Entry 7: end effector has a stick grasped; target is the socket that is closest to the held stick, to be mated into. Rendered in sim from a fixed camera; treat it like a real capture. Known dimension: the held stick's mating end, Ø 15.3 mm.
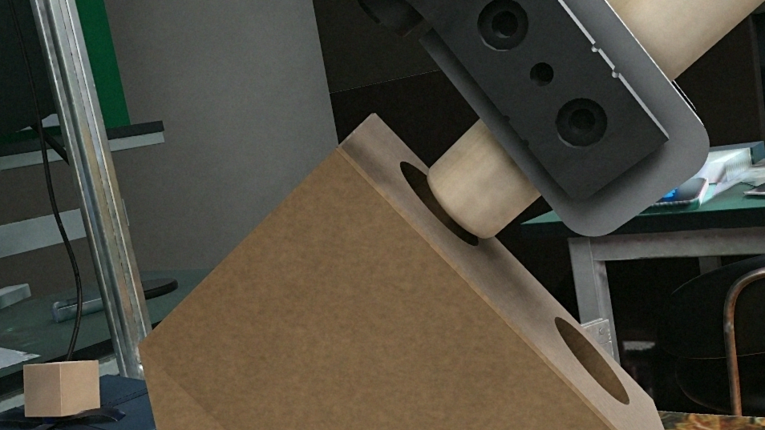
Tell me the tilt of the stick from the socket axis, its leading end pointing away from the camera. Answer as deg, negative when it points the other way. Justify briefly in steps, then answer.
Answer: If it were straight, the stick would be seen about 79° from end-on
It's seen about 73° from end-on
Its tail end leans 79 - 73 = 6° towards the camera, so its leading end points away from the camera
Answer: 6
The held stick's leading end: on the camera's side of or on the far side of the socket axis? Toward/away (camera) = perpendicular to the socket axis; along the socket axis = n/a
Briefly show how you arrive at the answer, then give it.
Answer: Leading end at (456, 206), socket at (439, 203)
Gap along the axis ≈ 2.0 mm
Pushed straight in, it lands at (447, 215)
Its miss has a component of 2.4 px towards the camera
Scale that way ≈ 1.25 px/mm
Offset = 2.4 / 1.25 = 1.9 mm
Answer: camera's side
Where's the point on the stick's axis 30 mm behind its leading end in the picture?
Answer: (601, 73)
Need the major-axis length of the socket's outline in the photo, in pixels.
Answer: 113 px
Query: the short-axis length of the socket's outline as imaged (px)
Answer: 23 px
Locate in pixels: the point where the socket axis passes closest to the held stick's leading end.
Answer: (448, 195)
